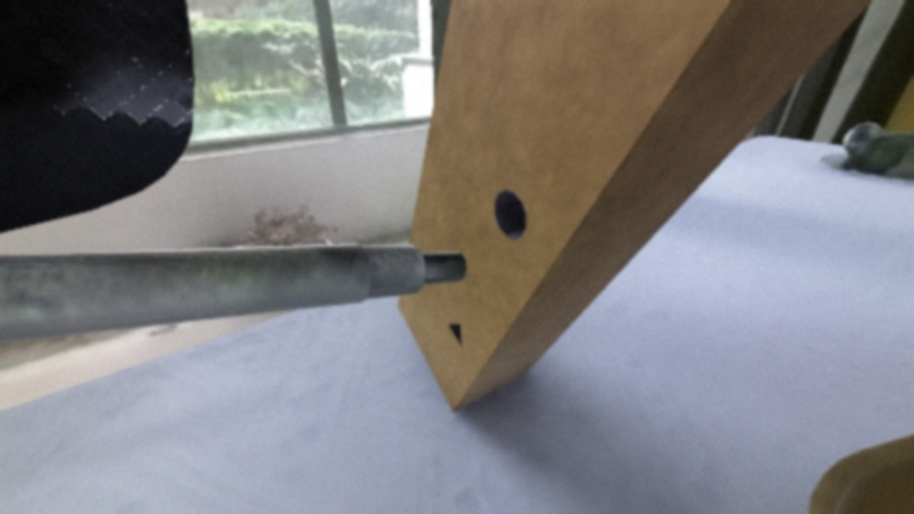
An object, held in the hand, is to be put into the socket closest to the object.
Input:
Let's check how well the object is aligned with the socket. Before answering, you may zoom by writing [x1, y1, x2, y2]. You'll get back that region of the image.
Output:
[320, 90, 590, 360]
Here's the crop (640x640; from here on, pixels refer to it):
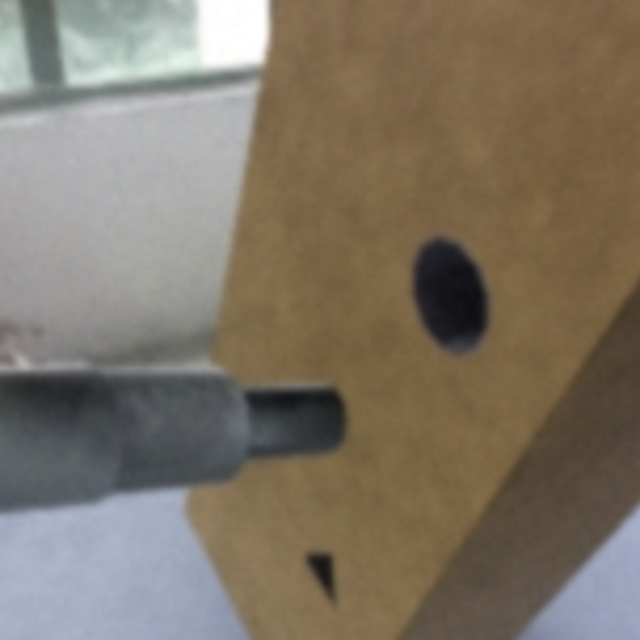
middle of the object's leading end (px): (325, 419)
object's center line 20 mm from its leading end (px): (101, 432)
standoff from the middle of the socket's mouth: 14.7 mm
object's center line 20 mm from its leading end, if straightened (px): (99, 497)
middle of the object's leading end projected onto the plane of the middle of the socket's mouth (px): (460, 372)
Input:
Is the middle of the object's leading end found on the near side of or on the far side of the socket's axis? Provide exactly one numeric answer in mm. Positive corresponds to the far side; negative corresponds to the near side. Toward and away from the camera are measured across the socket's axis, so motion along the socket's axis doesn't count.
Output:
1.8
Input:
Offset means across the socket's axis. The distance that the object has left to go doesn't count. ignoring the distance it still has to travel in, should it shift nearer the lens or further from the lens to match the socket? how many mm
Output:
nearer the lens, 1.8 mm
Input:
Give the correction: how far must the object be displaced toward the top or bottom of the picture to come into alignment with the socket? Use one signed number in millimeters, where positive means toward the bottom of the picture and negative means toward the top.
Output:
-6.9 mm
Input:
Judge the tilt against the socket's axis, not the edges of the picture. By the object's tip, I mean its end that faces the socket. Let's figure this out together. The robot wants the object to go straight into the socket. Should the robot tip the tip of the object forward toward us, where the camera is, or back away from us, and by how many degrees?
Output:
Forward toward us, 11 degrees.
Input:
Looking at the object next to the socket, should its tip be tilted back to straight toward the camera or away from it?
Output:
Its tip should be tilted back toward the camera.
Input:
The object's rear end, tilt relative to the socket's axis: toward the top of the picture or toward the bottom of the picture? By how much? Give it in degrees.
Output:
up, 13 degrees
